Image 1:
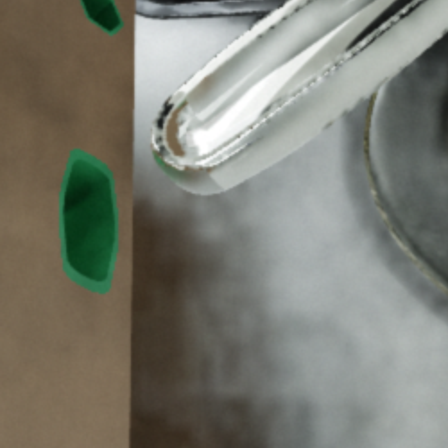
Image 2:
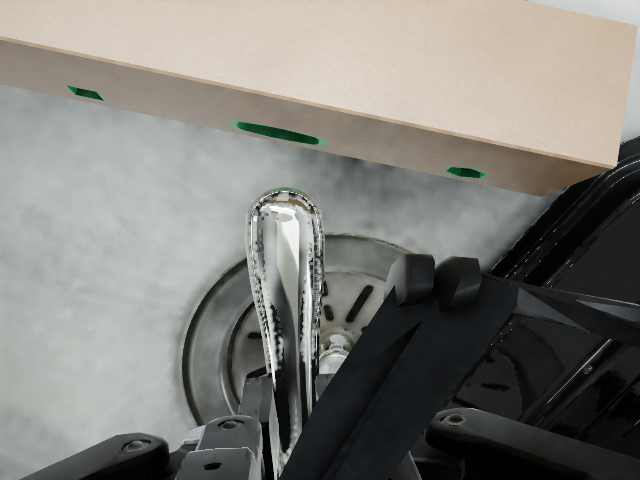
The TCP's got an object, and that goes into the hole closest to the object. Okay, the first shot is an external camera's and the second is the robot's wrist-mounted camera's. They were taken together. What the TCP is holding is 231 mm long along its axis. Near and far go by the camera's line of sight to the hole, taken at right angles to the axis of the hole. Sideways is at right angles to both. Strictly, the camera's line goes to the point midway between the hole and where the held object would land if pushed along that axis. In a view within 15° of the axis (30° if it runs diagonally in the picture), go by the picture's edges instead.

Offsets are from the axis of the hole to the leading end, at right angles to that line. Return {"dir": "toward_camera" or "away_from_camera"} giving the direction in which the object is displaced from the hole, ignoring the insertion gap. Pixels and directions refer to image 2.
{"dir": "away_from_camera"}
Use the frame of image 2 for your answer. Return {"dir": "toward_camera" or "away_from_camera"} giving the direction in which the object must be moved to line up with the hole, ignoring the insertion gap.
{"dir": "toward_camera"}
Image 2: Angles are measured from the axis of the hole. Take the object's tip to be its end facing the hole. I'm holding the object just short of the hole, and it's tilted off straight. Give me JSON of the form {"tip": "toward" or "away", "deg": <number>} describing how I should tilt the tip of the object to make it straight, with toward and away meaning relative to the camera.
{"tip": "away", "deg": 9}
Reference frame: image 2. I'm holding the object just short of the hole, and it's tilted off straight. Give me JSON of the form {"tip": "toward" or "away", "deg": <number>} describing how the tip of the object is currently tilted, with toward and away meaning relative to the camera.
{"tip": "toward", "deg": 9}
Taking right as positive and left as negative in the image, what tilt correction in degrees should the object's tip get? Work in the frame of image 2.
15°
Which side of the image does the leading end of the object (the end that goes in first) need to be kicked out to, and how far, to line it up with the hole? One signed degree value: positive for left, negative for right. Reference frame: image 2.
-15°
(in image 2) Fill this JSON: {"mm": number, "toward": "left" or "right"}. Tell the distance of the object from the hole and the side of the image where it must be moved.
{"mm": 3.9, "toward": "left"}
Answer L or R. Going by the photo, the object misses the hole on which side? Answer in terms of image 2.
R
